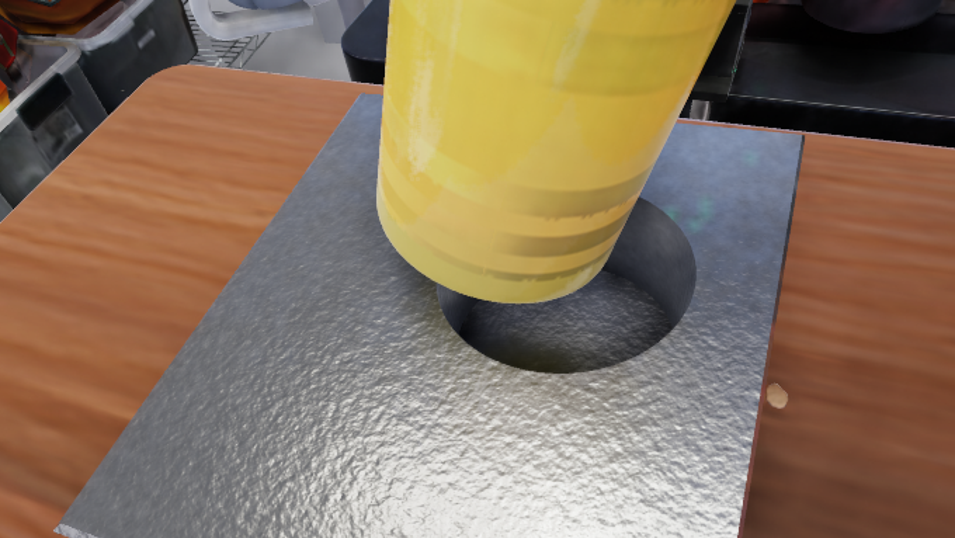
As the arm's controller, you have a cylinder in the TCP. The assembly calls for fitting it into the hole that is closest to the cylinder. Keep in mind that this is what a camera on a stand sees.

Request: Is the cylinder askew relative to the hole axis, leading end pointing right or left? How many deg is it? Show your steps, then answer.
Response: Leading end at (495, 215)
20 mm back along its center line: (539, 56)
If it were straight, that would be at (476, 55)
The difference has a component of 62.4 px right
At about 10.36 px/mm, that's 62.4 / 10.36 = 6.0 mm
Its rear end leans asin(6.0 / 20) = 17° that way, so its leading end points left
=> Left, 17 deg

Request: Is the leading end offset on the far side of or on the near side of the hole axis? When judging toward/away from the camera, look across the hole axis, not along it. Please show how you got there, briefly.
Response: Leading end at (495, 215), hole at (562, 268)
Gap along the axis ≈ 5.2 mm
Pushed straight in, it lands at (499, 246)
Its miss has a component of 28.1 px to the far side
Scale that way ≈ 5.69 px/mm
Offset = 28.1 / 5.69 = 4.9 mm
=> Far side

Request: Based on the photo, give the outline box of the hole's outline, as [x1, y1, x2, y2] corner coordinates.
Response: [436, 183, 695, 373]

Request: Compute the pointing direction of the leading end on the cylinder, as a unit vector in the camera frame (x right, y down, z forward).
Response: [-0.17, 0.52, 0.83]

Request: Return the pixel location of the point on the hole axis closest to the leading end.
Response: (561, 237)
